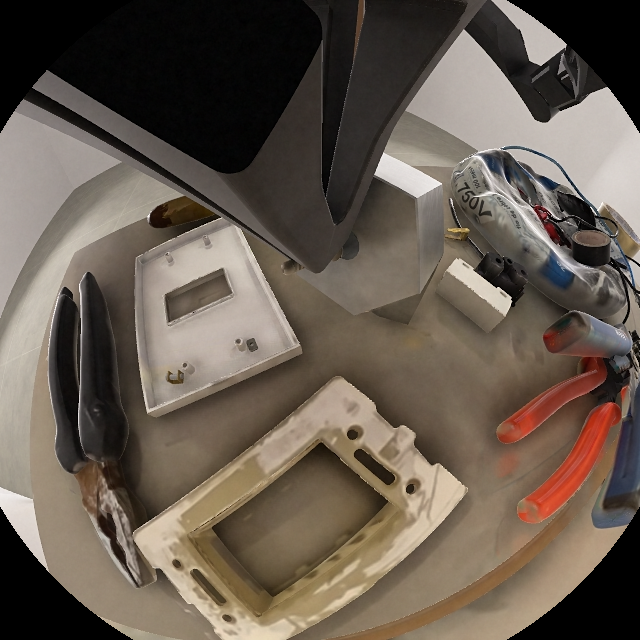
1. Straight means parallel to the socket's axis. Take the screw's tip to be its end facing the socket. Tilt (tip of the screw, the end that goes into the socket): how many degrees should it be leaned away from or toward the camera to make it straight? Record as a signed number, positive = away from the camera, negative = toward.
-12°
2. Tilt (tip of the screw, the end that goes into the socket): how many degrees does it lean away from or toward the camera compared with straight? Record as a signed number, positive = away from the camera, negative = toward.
12°
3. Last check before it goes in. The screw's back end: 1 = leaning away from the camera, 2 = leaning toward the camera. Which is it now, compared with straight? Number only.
2
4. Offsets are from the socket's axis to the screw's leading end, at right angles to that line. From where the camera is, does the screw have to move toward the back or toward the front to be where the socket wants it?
front
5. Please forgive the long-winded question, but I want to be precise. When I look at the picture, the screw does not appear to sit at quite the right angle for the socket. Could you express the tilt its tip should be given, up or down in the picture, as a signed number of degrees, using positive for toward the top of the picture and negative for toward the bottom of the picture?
+6°
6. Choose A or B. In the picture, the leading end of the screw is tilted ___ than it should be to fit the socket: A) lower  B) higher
A
